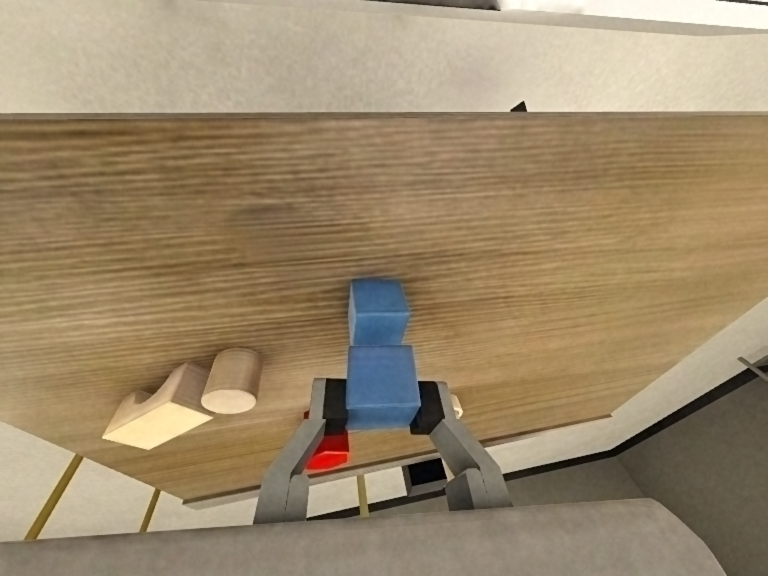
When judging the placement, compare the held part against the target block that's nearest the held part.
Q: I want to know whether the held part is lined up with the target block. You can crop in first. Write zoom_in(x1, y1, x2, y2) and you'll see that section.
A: zoom_in(290, 290, 480, 480)
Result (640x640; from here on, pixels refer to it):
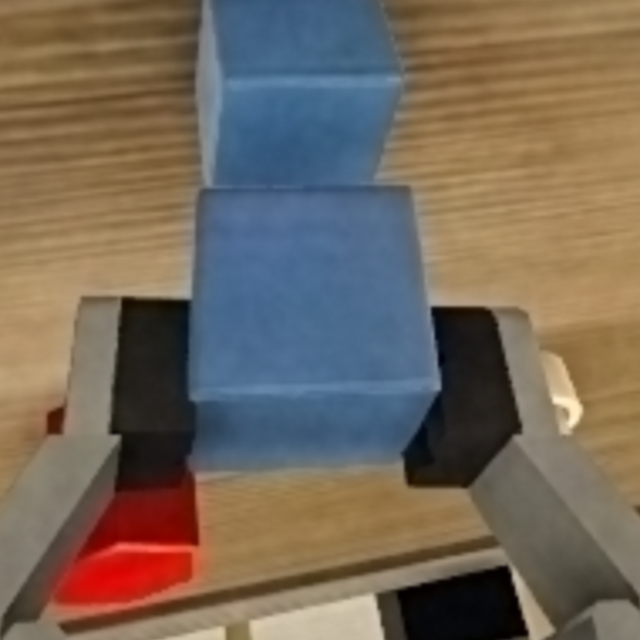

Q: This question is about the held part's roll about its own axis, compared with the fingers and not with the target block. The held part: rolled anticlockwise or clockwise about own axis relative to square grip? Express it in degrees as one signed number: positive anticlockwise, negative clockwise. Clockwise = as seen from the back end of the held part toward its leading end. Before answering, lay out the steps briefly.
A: Across its leading end, its midline runs from [196, 234] to [398, 232]
Square in the fingers, that would run from [196, 228] to [395, 237]
So it's rolled about 6° anticlockwise
Answer: 6

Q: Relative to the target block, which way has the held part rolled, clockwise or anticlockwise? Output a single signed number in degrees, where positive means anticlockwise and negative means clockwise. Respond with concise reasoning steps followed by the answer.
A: Across its leading end, its midline runs from [196, 234] to [398, 232]
Matched to the target block, that would run from [196, 230] to [396, 236]
So it's rolled about 4° anticlockwise
Answer: 4

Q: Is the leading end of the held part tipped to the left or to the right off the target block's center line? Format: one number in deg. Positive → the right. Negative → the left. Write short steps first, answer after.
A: Leading end at [298, 233]
20 mm back along its center line: [305, 372]
If it were straight, that would be at [324, 365]
The difference has a component of 19.4 px to the left
At about 7.77 px/mm, that's 19.4 / 7.77 = 2.5 mm
Its back end leans asin(2.5 / 20) = 7° that way, so its leading end points to the right
Answer: 7

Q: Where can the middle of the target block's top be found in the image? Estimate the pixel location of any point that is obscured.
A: [304, 147]

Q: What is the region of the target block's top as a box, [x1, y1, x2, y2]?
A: [206, 80, 410, 208]

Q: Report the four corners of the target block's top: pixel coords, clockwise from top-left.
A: [222, 84], [410, 80], [372, 199], [206, 208]

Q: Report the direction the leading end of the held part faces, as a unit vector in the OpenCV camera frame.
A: [-0.06, -0.72, 0.69]

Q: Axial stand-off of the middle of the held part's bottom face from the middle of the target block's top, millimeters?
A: 15.2 mm

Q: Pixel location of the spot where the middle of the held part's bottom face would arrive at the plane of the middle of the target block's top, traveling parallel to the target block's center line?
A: [282, 151]
